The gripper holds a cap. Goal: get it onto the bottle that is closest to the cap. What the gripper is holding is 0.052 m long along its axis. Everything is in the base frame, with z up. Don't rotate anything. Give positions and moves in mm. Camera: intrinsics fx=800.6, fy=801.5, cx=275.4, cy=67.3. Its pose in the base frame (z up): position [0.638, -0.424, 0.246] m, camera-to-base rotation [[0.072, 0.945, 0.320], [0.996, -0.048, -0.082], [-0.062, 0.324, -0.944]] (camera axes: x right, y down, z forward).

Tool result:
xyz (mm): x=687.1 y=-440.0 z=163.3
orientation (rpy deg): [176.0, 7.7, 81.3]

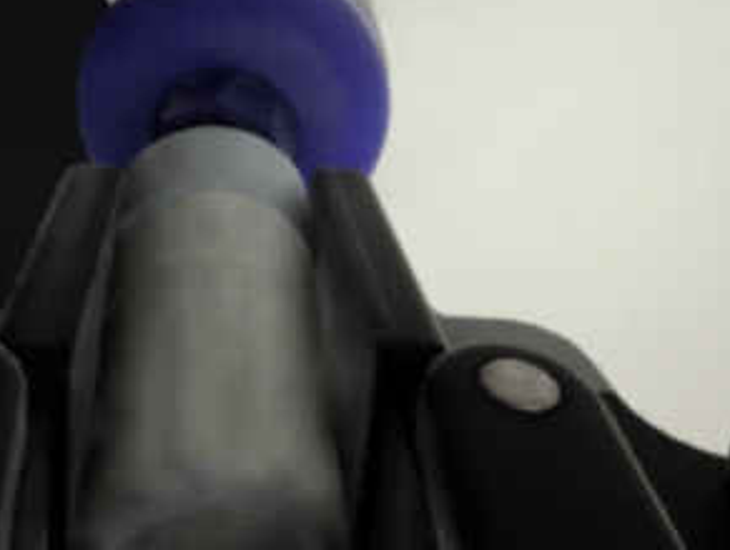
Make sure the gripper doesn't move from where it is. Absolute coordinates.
x=687.1 y=-440.0 z=163.3
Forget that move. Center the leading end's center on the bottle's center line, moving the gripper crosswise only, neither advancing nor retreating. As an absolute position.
x=683.4 y=-440.1 z=163.3
